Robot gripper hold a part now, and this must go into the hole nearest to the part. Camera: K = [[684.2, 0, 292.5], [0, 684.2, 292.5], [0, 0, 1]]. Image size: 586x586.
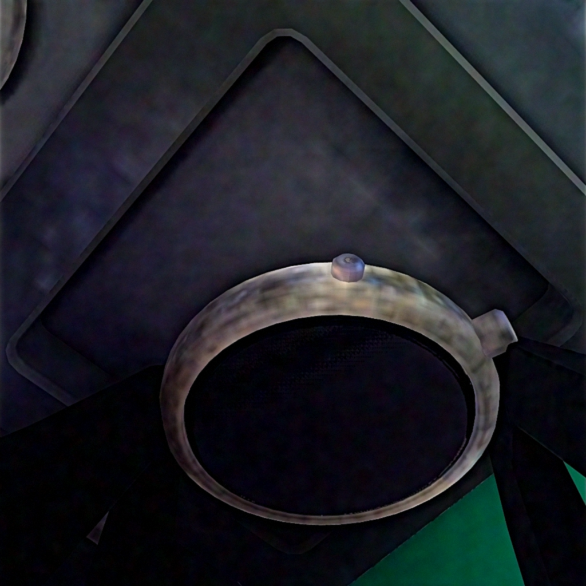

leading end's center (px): (326, 386)
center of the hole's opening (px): (289, 337)
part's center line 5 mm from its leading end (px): (328, 412)
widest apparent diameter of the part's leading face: 318 px
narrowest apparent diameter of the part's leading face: 229 px
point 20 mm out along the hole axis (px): (287, 413)
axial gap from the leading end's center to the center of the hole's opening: 8.6 mm
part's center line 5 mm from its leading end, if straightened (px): (328, 406)
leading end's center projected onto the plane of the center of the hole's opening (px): (324, 356)
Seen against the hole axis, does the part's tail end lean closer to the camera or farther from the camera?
farther
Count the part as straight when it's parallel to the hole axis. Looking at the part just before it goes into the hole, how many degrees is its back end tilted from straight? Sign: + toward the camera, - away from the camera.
-12°
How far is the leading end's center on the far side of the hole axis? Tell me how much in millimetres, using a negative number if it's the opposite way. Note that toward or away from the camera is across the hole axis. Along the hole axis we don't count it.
+3.4
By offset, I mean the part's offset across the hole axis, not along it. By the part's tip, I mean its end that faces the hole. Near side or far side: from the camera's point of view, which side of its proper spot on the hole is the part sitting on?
Far side
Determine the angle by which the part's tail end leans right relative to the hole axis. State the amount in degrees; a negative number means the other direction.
+1
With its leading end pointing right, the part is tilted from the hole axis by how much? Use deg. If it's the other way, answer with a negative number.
-1
